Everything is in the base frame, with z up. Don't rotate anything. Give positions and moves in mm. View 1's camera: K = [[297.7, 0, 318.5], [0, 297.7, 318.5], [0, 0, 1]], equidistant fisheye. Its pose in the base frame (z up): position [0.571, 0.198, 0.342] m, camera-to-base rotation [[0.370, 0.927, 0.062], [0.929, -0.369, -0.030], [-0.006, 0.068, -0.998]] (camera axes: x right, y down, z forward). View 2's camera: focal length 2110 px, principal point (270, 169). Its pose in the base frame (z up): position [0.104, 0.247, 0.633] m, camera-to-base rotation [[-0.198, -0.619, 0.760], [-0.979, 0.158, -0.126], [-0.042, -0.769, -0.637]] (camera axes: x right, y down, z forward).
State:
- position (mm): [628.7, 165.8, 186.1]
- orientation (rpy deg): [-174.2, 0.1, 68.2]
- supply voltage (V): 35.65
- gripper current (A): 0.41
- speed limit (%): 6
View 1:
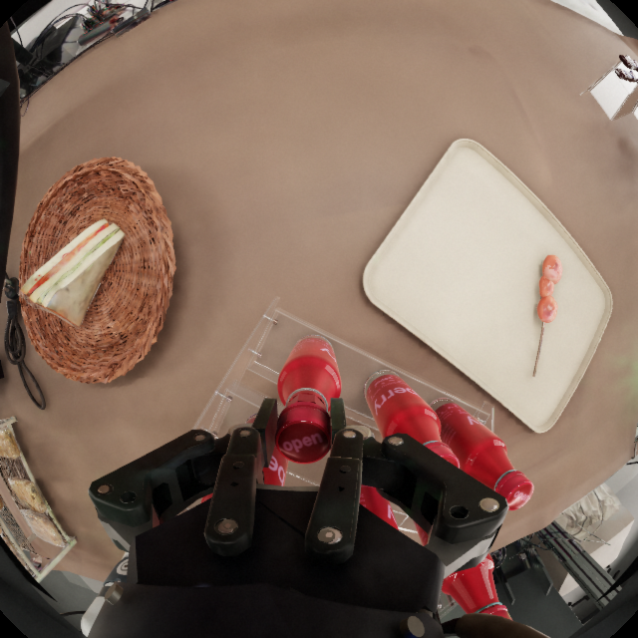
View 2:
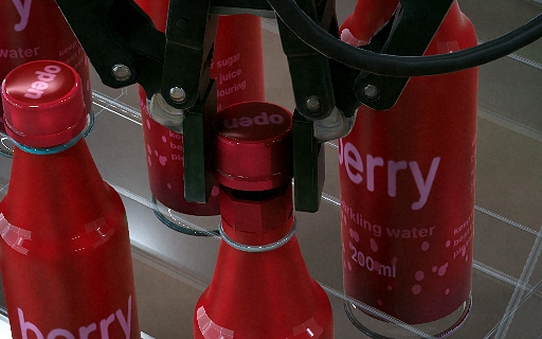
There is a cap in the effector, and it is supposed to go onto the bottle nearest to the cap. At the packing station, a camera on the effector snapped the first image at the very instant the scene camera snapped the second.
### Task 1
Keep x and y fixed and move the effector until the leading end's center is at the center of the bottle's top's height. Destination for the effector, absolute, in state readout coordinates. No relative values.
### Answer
[628.7, 165.8, 180.4]
